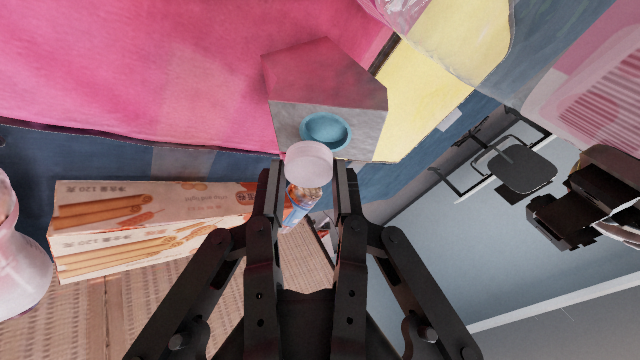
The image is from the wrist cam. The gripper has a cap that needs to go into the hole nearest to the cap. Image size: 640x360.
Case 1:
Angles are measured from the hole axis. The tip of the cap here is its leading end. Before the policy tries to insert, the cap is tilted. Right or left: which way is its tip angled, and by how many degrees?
Left, 7.3 degrees

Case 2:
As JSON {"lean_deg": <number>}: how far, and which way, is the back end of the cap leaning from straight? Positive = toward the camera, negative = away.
{"lean_deg": 3.5}

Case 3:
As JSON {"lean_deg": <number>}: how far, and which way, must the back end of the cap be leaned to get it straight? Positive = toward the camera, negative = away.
{"lean_deg": -3.5}

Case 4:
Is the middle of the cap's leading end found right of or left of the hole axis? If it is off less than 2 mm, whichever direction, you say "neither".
left

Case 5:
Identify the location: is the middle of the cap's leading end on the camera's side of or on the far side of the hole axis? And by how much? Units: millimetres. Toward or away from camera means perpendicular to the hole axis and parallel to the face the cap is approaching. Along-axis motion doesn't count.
3 mm to the far side

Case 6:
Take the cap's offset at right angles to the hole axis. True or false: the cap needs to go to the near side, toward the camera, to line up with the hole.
True

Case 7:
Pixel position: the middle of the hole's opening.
(325, 134)

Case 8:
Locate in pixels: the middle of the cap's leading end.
(309, 158)

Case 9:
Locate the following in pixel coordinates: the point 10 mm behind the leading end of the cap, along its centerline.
(308, 169)

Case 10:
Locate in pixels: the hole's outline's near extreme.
(329, 116)

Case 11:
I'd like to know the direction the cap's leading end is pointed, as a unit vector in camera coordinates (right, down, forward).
[0.01, -0.80, 0.60]

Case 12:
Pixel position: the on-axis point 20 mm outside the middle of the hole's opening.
(321, 154)

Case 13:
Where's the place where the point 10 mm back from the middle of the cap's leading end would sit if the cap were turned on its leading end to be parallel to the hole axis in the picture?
(306, 169)

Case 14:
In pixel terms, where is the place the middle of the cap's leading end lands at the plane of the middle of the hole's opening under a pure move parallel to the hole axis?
(314, 134)

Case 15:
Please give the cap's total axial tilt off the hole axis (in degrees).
8.1
